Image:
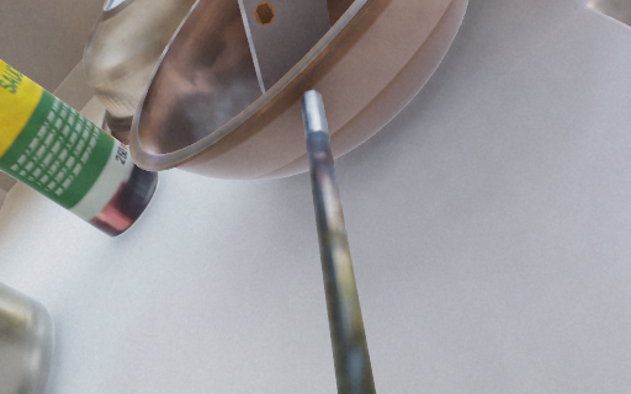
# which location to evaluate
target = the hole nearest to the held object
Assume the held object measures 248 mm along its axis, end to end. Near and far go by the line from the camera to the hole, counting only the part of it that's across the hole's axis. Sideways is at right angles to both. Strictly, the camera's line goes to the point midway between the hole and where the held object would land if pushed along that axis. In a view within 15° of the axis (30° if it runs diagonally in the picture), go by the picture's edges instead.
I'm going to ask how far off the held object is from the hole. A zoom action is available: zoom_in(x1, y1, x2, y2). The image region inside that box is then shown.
zoom_in(230, 0, 400, 170)
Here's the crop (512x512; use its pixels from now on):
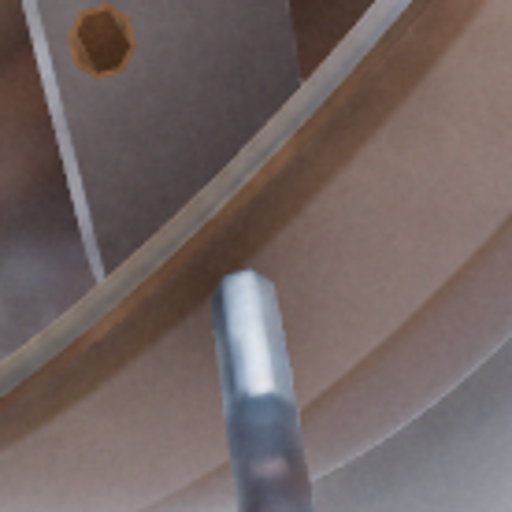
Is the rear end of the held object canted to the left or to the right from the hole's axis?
Left
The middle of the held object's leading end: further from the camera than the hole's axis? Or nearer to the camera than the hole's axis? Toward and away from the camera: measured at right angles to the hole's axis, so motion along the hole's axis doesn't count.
Further
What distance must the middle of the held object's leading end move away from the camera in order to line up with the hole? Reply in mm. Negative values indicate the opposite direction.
-4
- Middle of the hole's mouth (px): (102, 41)
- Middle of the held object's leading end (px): (244, 303)
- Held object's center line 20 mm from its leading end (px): (256, 385)
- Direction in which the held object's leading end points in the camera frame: [-0.07, -0.55, 0.83]
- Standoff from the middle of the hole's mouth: 96 mm
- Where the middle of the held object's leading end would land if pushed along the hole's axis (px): (111, 64)
